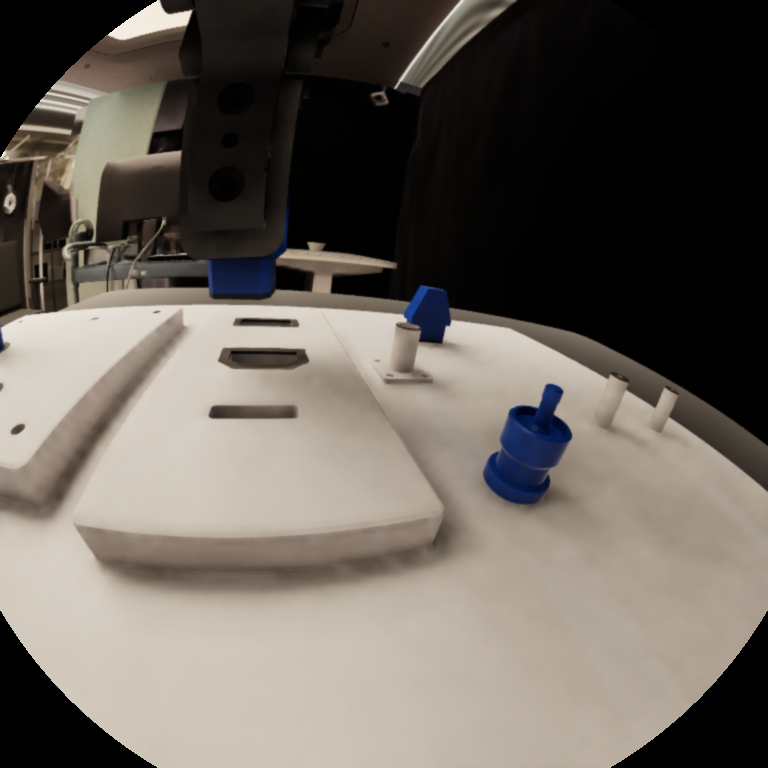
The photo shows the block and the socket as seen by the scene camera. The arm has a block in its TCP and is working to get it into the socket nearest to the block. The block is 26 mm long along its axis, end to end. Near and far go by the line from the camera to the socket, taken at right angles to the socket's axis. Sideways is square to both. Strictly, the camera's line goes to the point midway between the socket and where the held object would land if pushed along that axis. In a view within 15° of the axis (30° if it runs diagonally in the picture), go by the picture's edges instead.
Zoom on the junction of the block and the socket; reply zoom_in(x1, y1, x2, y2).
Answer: zoom_in(130, 180, 350, 400)
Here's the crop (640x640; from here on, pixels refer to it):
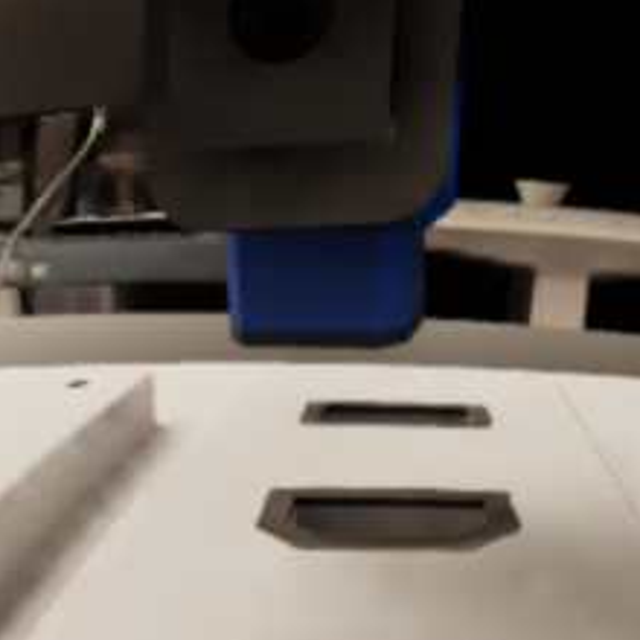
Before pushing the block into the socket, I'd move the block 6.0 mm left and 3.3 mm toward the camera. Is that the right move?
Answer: No. That move goes the wrong way. Tilt the block's rear end 5° right and 8° away from the camera, pivoting on its lower end. Shift the block 6.0 mm right and 3.3 mm toward the camera. Then push it straight in.
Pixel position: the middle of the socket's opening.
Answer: (385, 516)
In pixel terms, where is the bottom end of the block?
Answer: (323, 333)
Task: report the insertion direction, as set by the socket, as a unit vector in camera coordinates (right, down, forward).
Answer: [-0.16, 0.90, 0.40]
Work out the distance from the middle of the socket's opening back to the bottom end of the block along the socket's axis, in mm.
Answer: 15.8
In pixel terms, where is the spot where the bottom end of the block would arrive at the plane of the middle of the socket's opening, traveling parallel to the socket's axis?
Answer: (321, 504)
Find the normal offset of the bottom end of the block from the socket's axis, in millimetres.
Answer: 6.8
